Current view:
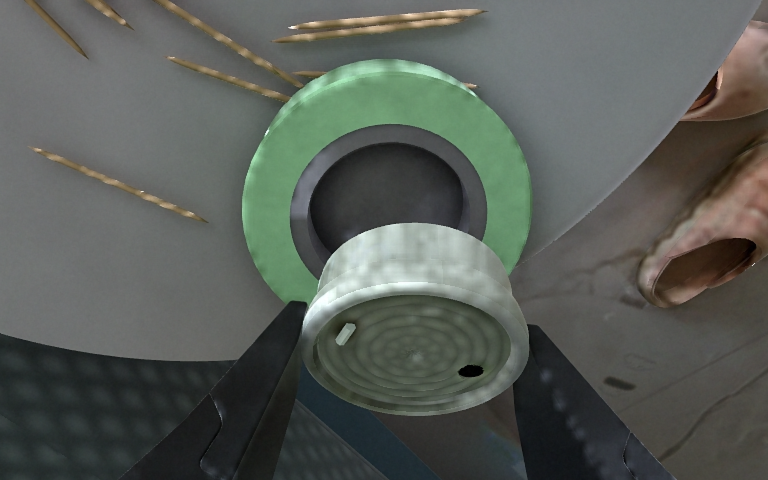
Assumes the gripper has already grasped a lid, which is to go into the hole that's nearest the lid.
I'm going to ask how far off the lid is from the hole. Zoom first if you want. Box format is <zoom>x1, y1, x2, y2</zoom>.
<zoom>190, 10, 590, 410</zoom>
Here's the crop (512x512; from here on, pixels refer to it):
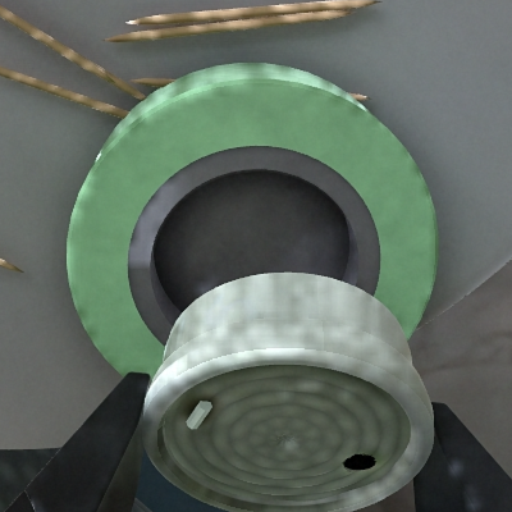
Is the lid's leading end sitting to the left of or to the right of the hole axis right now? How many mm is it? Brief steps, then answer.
Leading end at [286, 361], hole at [255, 271]
Gap along the axis ≈ 41.8 mm
Pushed straight in, it lands at [268, 273]
Its miss has a component of 12.4 px to the right
Scale that way ≈ 4.03 px/mm
Offset = 12.4 / 4.03 = 3.1 mm
So: 3.1 mm right
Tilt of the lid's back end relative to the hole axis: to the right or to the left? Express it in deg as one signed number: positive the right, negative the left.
-8
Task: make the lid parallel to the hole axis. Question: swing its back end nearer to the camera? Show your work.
If it were straight, the lid would be seen about 32° from end-on
It's seen about 49° from end-on
Its back end leans 49 - 32 = 17° further from the camera, so its leading end points nearer to the camera
So: Yes
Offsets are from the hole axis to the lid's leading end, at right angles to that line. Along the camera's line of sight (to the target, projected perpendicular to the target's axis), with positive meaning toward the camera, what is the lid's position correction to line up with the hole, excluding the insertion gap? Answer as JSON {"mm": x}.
{"mm": 1.1}
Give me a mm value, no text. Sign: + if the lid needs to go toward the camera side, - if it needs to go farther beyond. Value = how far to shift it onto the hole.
1.1
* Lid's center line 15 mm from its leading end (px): [286, 425]
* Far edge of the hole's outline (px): [271, 358]
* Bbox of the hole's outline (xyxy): [150, 169, 358, 360]
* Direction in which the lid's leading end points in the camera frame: [0.04, -0.69, 0.72]
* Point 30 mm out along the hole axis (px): [264, 330]
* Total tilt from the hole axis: 18°
